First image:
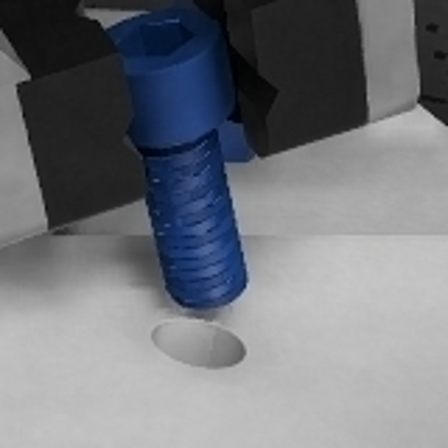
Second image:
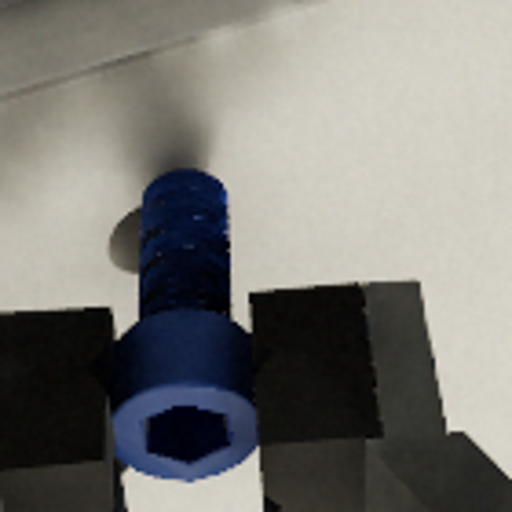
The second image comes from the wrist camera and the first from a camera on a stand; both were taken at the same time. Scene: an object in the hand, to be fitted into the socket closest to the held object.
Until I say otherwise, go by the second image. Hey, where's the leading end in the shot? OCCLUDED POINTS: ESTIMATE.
(184, 197)

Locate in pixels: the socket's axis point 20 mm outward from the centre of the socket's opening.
(234, 376)

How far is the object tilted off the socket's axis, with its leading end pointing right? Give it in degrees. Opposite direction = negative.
20.9

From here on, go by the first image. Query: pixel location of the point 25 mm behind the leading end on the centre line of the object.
(159, 70)

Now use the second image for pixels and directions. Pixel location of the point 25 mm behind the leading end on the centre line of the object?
(185, 401)

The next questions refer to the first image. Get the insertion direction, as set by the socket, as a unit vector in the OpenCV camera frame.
[-0.10, 0.90, 0.42]

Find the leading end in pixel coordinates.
(207, 285)

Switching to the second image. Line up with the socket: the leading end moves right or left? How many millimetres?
Left, 4.6 mm

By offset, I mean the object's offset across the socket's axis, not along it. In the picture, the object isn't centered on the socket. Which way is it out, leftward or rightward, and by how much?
Rightward, 4.6 mm

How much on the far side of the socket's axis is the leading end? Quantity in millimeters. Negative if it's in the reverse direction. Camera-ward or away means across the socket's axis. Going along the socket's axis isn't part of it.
-5.2

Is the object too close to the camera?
Yes.

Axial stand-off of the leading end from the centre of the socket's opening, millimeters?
2.6 mm

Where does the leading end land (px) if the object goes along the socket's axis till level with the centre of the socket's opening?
(174, 180)

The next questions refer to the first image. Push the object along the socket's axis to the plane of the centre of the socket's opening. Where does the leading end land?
(202, 307)

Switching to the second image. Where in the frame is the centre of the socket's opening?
(152, 237)

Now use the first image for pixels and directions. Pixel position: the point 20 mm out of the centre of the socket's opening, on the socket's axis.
(238, 157)

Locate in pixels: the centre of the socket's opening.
(198, 341)

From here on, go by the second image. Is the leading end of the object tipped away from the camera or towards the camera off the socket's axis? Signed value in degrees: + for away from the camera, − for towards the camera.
7.1

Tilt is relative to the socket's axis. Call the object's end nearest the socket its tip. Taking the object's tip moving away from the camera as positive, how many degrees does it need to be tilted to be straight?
-7.1°
